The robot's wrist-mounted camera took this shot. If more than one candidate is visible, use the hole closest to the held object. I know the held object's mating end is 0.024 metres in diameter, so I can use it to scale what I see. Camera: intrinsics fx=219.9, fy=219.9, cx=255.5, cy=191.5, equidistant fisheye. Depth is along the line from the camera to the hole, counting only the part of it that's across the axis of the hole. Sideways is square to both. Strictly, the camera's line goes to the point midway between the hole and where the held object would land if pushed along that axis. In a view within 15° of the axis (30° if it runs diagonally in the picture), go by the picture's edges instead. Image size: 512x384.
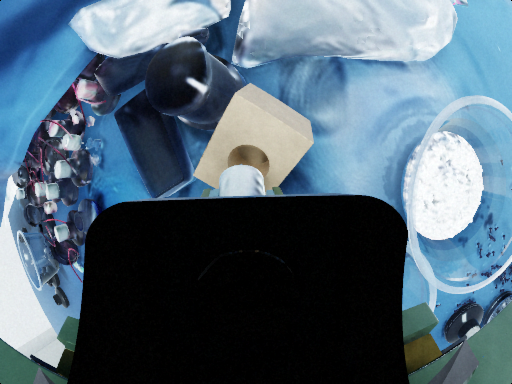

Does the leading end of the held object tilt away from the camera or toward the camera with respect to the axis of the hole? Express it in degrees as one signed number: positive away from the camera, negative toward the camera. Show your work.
Leading end at [240, 164]
20 mm back along its center line: [241, 189]
If it were straight, that would be at [232, 183]
The difference has a component of 3.1 px away from the camera
At about 1.54 px/mm, that's 3.1 / 1.54 = 2.0 mm
Its back end leans asin(2.0 / 20) = 6° that way, so its leading end points toward the camera
So: -6
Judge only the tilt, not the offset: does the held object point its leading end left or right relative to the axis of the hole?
Left
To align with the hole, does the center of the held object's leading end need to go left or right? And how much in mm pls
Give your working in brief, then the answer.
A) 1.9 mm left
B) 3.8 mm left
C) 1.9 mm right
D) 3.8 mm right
Leading end at [240, 164], hole at [248, 164]
Gap along the axis ≈ 1.5 mm
Pushed straight in, it lands at [241, 163]
Its miss has a component of 6.4 px left
Scale that way ≈ 1.7 px/mm
Offset = 6.4 / 1.7 = 3.8 mm
So: D
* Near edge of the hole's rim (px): [256, 146]
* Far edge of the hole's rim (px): [240, 180]
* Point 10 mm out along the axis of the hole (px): [244, 172]
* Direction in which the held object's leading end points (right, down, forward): [-0.07, -0.74, 0.67]
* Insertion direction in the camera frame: [0.17, -0.58, 0.80]
